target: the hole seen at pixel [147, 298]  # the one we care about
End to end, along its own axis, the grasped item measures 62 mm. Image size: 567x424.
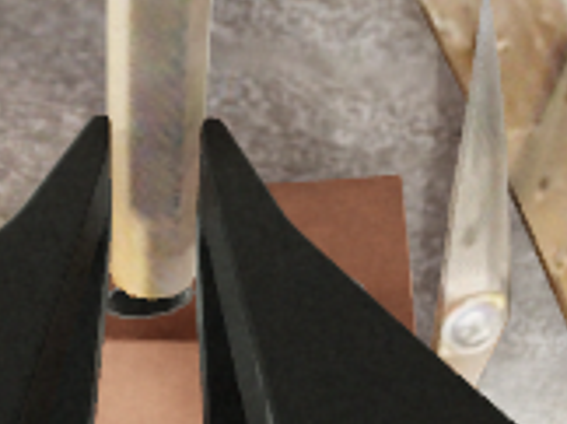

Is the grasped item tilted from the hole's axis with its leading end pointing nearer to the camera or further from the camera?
Further
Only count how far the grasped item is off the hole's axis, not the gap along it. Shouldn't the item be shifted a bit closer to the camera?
No
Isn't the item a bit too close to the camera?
Yes
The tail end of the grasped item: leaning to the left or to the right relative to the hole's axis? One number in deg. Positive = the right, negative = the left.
7
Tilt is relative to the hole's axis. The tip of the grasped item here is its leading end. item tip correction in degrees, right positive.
7
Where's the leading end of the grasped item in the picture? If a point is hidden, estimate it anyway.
(152, 270)
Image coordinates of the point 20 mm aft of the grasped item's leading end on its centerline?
(154, 170)
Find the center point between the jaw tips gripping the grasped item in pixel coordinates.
(156, 146)
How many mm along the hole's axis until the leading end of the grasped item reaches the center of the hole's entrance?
9.8 mm
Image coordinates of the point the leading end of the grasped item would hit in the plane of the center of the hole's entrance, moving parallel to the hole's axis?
(160, 323)
